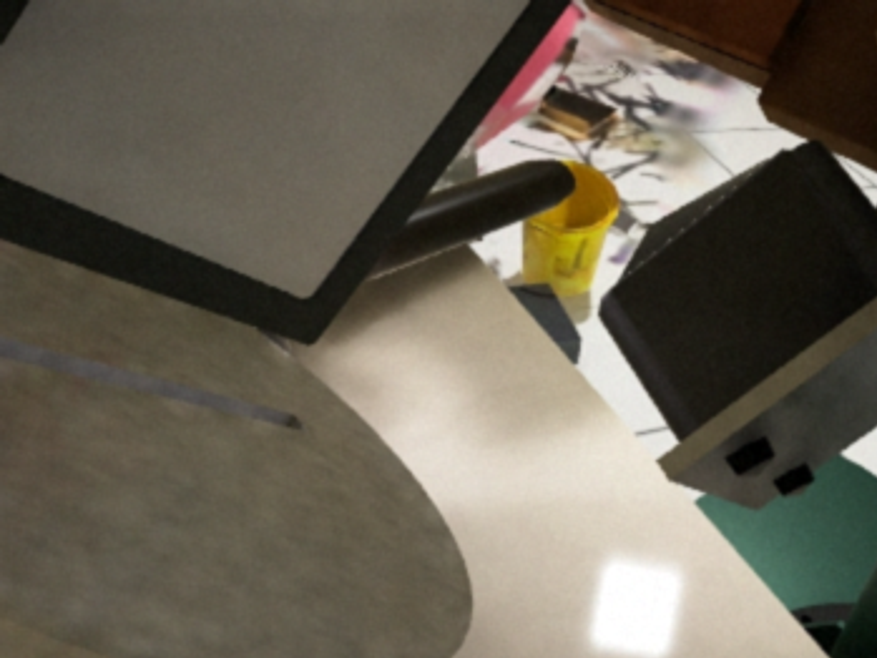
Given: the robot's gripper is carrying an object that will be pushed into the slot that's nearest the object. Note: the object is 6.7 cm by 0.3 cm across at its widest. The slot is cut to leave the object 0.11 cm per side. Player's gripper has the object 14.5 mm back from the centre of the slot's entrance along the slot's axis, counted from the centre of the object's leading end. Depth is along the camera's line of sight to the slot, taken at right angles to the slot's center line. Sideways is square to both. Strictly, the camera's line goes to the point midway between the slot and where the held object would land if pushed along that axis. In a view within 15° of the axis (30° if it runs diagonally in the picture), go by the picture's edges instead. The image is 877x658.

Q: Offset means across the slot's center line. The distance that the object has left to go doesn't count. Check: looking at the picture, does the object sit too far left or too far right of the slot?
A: Too far left
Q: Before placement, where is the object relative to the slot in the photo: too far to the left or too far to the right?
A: It's too far to the left.
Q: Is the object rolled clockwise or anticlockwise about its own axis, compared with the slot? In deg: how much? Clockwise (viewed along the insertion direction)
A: anticlockwise, 1°
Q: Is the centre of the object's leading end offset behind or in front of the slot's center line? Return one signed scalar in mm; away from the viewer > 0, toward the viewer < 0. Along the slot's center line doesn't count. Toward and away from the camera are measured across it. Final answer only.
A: -7.0
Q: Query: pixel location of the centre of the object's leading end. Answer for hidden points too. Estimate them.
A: (127, 279)
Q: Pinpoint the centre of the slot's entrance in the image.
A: (130, 379)
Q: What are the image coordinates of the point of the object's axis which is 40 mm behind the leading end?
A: (307, 22)
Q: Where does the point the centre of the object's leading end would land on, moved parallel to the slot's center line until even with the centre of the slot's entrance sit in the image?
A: (66, 366)
